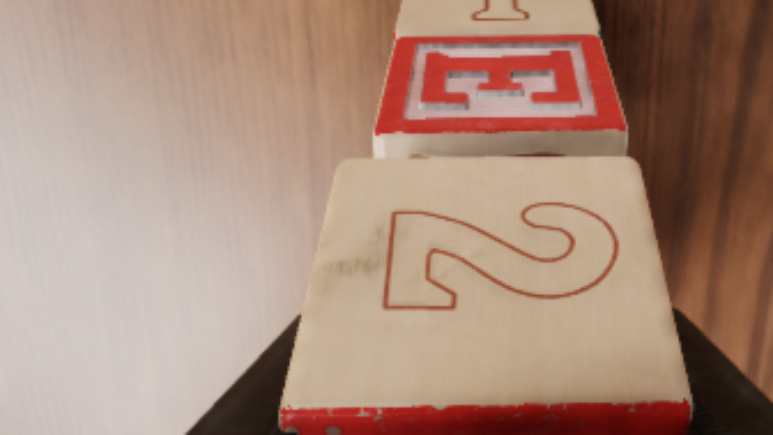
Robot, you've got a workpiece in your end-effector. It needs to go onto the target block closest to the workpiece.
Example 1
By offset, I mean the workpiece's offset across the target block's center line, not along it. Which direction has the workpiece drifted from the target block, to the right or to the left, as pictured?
It has drifted to the left.
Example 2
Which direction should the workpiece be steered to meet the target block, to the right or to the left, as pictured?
It should be steered to the right.
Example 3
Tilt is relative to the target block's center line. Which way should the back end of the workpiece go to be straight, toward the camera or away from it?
Toward the camera, by 7.2°.
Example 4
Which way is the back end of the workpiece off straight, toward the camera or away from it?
Away from the camera, by 7.2°.
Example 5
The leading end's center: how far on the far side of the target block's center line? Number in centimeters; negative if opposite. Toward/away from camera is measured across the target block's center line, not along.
-0.46
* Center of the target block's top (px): [501, 242]
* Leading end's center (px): [489, 268]
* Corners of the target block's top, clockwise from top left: [370, 132], [629, 128], [619, 341], [384, 348]
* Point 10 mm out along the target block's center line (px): [503, 295]
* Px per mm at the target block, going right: 8.4
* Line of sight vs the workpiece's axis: 42.9 degrees
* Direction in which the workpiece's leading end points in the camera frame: [-0.05, -0.47, 0.88]
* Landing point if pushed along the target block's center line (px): [489, 210]
